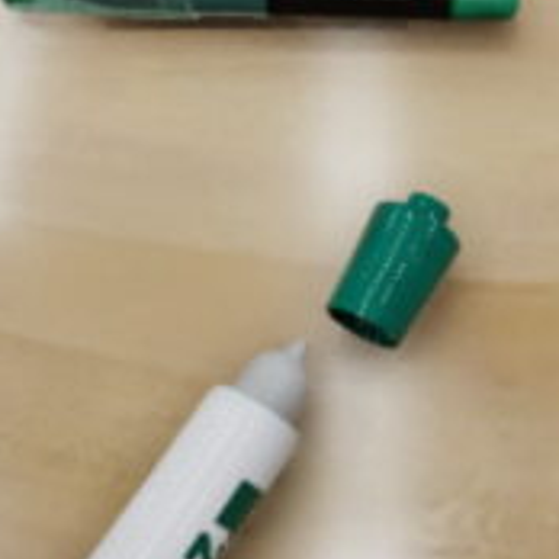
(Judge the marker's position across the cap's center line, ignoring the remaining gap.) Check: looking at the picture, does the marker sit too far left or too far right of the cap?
Too far left
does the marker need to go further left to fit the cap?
no
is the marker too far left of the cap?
yes
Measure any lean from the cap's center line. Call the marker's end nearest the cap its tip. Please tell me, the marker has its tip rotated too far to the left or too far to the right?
Too far to the right.
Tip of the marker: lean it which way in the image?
Left
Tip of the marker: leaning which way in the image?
Right
